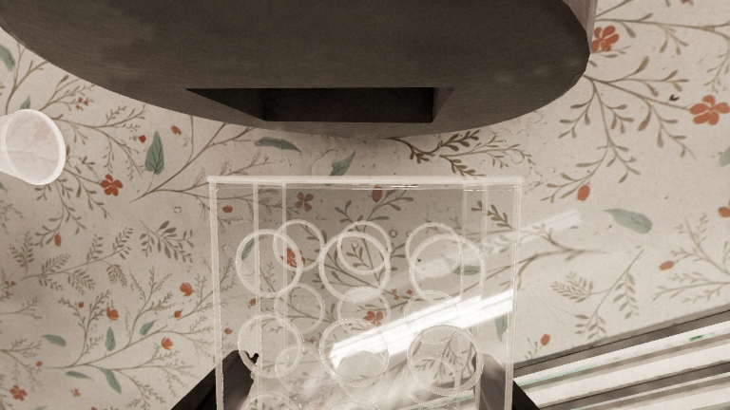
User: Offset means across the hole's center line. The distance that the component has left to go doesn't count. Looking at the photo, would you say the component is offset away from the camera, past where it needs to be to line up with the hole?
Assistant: No
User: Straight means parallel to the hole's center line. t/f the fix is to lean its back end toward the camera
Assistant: false
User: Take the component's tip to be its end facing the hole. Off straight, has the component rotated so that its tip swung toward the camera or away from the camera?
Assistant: Away from the camera
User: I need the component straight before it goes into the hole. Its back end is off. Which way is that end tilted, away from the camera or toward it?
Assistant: Toward the camera.
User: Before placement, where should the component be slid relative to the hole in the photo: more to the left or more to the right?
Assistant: It should be slid more to the left.
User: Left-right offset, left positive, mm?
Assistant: -12 mm
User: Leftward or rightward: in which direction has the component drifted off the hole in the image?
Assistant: Rightward
